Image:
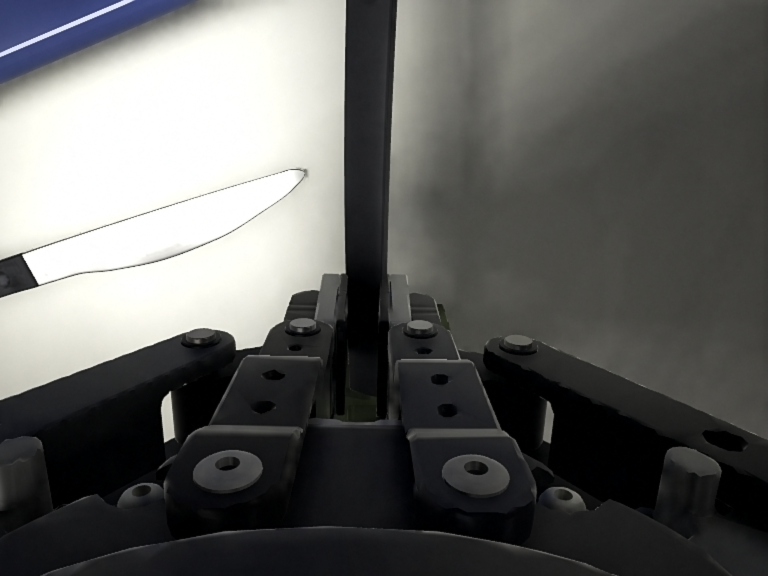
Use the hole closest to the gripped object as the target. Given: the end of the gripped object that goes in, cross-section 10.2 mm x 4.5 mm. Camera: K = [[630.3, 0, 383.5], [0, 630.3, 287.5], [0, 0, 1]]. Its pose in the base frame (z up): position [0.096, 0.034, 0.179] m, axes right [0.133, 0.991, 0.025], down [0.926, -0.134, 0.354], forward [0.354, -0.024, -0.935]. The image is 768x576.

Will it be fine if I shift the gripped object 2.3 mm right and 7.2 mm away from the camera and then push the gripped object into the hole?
Not yet. That move goes the wrong way. Roll the gripped object 27° counterclockwise, as seen from its rear end. Move the gripped object 2.3 mm right and 7.2 mm towards the camera. Then guide it straight in.
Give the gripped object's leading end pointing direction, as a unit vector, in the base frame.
[0.99, -0.16, -0.01]
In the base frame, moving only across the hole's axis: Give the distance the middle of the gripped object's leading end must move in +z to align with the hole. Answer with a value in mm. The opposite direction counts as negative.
7.3
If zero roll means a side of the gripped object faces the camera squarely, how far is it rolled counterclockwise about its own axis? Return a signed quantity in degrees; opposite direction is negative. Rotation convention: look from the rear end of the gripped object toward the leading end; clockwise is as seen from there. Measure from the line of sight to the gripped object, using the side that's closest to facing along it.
-26
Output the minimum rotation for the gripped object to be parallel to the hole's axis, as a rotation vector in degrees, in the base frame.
[0, -1, 0]
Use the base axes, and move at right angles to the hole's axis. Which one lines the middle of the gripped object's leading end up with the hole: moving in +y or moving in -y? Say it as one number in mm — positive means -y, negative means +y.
-2.1
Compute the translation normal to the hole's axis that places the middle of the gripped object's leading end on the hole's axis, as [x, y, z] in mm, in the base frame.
[0.3, 2.1, 7.3]
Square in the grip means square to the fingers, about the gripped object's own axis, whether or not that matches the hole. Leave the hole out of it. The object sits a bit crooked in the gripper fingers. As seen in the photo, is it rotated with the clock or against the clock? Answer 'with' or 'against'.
with
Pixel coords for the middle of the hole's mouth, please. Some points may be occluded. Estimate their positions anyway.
[374, 413]
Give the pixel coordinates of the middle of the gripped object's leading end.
[367, 394]
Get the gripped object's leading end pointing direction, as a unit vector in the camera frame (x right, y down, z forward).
[-0.03, 0.93, 0.36]
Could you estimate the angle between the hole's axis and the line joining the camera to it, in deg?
58°
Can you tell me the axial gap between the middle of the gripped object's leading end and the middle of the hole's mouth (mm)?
1.6 mm
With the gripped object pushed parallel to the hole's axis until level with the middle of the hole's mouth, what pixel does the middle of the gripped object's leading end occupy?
[366, 399]
